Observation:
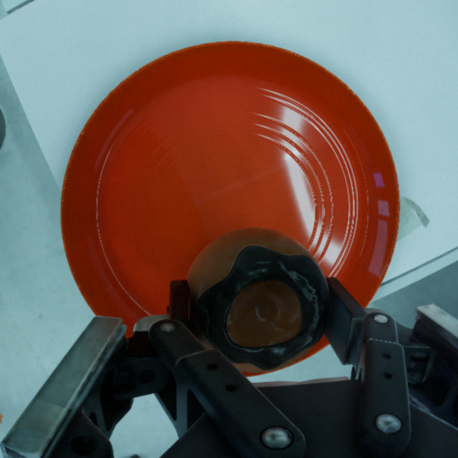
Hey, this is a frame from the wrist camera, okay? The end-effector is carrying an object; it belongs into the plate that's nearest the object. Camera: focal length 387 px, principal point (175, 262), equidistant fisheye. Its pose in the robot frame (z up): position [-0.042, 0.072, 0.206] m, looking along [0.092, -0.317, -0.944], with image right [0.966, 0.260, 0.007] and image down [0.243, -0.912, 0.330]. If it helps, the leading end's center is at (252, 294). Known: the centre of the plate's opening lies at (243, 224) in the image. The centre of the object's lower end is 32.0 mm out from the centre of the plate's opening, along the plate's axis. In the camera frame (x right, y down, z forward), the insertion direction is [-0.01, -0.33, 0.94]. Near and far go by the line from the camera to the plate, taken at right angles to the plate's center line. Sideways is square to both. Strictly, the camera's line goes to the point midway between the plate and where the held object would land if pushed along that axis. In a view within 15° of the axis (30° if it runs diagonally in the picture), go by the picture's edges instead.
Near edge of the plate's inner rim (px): (147, 67)
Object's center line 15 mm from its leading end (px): (259, 307)
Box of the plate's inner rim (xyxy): [67, 44, 396, 373]
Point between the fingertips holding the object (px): (252, 295)
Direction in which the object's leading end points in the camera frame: [-0.02, -0.27, 0.96]
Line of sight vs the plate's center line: 17 deg
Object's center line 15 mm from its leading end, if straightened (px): (258, 309)
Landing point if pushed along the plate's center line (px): (240, 269)
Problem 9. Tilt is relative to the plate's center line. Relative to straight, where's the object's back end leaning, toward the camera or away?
It's leaning toward the camera.
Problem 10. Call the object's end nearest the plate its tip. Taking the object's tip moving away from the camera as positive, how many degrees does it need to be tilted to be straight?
-3°
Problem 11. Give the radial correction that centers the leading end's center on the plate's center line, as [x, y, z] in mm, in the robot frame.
[-5.9, 23.1, 0.0]
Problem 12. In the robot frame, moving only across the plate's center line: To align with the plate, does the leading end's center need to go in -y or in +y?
+y
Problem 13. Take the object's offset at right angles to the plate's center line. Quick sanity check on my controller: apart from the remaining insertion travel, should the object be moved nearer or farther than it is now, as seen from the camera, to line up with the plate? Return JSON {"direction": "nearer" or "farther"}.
{"direction": "nearer"}
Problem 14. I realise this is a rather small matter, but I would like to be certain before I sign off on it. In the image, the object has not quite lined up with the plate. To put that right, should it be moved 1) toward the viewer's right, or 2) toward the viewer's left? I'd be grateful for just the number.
1
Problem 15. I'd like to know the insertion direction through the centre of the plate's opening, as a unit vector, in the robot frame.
[0.00, 0.00, -1.00]
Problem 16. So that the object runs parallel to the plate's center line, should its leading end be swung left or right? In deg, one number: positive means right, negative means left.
+2
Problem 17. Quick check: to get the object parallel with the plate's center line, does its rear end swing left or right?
Left
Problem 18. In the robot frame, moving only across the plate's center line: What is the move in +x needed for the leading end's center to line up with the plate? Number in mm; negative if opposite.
-5.9
